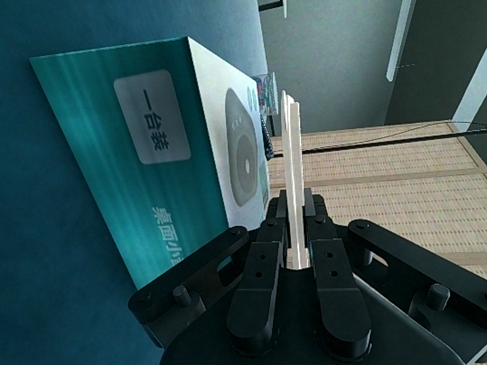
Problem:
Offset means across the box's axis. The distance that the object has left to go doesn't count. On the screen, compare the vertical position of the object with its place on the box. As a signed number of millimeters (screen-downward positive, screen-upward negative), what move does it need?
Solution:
-3.6 mm
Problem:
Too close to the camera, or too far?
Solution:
Too far.
